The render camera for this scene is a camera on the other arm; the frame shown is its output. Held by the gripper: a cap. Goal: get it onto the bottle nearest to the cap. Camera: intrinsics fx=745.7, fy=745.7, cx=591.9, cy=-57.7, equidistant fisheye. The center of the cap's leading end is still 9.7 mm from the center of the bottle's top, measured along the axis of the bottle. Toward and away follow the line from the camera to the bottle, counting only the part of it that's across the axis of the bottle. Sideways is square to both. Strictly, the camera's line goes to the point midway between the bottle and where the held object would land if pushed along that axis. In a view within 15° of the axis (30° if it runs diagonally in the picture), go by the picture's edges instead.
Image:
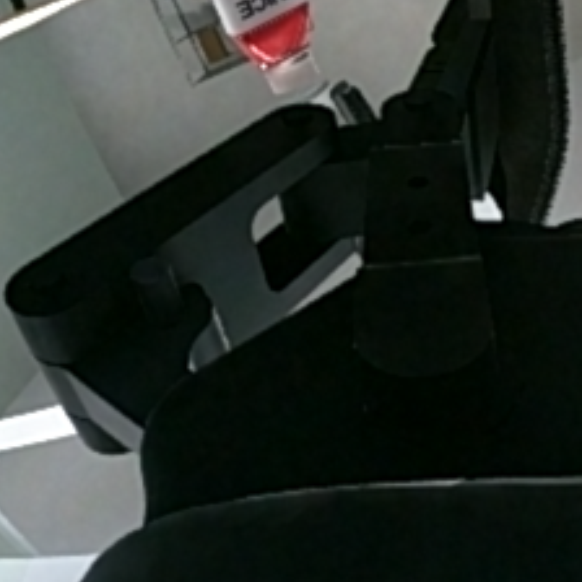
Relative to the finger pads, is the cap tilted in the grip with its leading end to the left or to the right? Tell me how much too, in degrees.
Hard to tell from this view: probably between 34.0 degrees left and 41.0 degrees right. I'd look again from closer, or from another side.
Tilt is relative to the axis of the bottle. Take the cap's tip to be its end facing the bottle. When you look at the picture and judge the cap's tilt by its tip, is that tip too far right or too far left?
The tip is too far left.
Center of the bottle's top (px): (296, 82)
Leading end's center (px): (303, 94)
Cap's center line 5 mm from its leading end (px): (307, 100)
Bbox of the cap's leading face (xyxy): [279, 78, 327, 110]
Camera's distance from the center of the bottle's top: 52.8 cm
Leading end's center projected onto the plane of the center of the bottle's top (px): (297, 81)
